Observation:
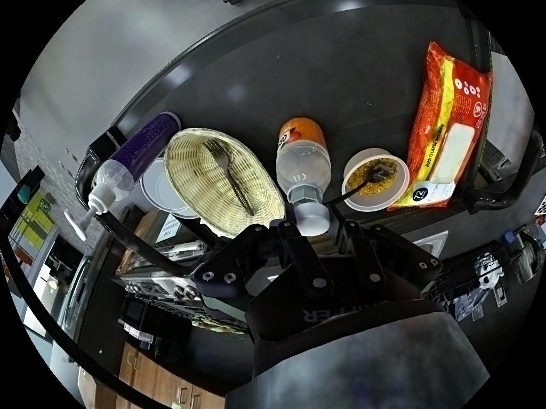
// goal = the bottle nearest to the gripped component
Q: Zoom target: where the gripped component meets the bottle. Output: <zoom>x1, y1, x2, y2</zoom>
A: <zoom>250, 170, 350, 270</zoom>
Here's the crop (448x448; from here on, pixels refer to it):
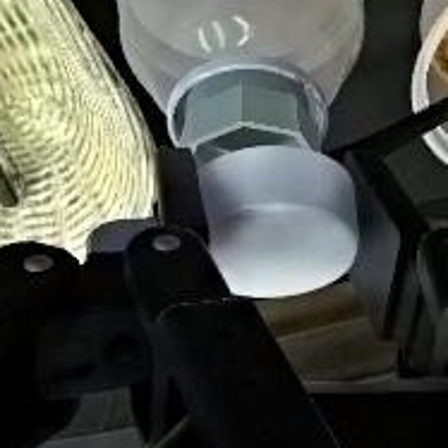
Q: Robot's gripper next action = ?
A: Swing the gripped component's back end 6° toward the camera, pivoting on its leading end. Move the gripped component 3 mm left and 4 mm toward the camera. Then slide it straight on.
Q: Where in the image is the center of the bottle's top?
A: (250, 173)
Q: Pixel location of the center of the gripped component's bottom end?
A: (269, 197)
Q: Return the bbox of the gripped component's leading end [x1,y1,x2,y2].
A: [183, 144, 354, 242]
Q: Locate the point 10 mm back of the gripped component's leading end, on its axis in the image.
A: (271, 240)
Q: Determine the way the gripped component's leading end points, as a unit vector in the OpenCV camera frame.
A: [0.07, -0.79, 0.60]
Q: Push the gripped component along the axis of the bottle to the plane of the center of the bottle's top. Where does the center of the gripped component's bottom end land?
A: (268, 185)
